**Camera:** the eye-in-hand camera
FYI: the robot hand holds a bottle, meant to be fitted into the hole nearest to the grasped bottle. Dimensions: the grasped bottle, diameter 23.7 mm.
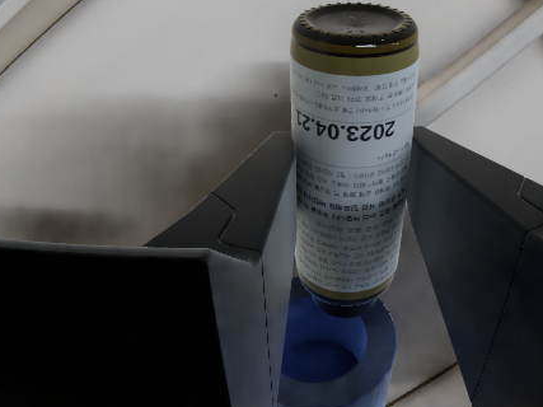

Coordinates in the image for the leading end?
(344, 293)
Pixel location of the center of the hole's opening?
(315, 337)
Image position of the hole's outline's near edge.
(315, 383)
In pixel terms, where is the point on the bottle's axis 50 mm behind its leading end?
(352, 116)
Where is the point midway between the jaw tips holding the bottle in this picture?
(339, 153)
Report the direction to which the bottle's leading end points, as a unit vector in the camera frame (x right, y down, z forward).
[0.03, 0.91, 0.41]
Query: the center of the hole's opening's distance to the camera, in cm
13.1 cm
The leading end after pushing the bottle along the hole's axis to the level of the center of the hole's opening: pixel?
(344, 300)
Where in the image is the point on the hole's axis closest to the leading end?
(314, 330)
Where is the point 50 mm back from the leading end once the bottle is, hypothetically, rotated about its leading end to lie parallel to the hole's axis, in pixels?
(344, 139)
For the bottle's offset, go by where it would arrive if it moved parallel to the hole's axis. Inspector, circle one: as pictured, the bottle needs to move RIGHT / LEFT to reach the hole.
Left
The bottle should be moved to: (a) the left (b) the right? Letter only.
a
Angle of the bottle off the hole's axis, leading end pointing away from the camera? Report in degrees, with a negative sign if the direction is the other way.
-8.9
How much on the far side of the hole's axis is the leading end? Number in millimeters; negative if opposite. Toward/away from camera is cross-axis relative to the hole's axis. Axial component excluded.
10.5
